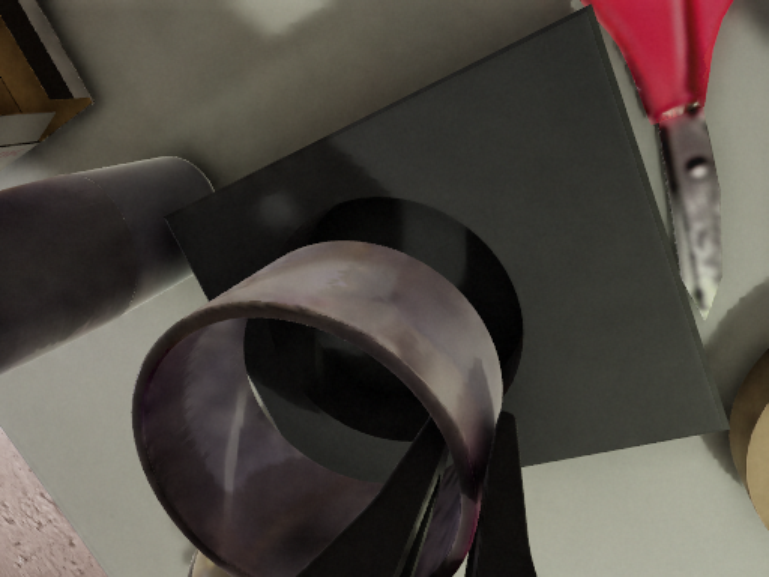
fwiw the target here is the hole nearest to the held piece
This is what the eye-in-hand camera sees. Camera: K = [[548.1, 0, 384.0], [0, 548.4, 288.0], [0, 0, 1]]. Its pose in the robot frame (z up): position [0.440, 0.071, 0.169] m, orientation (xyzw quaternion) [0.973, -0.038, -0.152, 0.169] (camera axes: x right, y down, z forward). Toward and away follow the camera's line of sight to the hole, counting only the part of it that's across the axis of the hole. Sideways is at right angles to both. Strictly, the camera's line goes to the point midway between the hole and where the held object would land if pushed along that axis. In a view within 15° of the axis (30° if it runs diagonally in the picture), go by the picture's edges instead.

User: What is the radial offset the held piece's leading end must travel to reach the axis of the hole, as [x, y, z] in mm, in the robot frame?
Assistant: [3.7, 6.5, 0.0]
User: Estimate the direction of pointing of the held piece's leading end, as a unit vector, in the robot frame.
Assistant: [0.01, 0.01, -1.00]
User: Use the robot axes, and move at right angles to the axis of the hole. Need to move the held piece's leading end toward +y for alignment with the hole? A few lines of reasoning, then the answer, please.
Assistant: Move to the right ≈ -1.1 mm, along [0.79, -0.61, 0.00]
Move away from the viewer ≈ -7.4 mm, along [-0.61, -0.79, 0.00]
y: -1.1 × -0.61 + -7.4 × -0.79 = 6.5 mm
So: yes
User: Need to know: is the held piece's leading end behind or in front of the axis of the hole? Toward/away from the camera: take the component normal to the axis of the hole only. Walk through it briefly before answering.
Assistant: Leading end at (359, 375), hole at (386, 328)
Gap along the axis ≈ 18.2 mm
Pushed straight in, it lands at (378, 347)
Its miss has a component of 20.8 px away from the viewer
Scale that way ≈ 2.8 px/mm
Offset = 20.8 / 2.8 = 7.4 mm
So: behind
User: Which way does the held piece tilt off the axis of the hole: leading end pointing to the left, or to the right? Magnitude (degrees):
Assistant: 0°
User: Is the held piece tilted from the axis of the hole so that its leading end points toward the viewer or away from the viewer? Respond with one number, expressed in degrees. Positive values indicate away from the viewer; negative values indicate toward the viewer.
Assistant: -1
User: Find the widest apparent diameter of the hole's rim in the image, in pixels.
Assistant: 266 px
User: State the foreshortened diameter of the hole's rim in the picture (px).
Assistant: 232 px
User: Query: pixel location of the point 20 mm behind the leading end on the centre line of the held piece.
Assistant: (332, 415)
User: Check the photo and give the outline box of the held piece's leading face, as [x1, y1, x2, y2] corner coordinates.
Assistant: [234, 240, 502, 491]
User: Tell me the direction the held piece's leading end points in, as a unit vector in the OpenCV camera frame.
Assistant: [0.29, -0.35, 0.89]
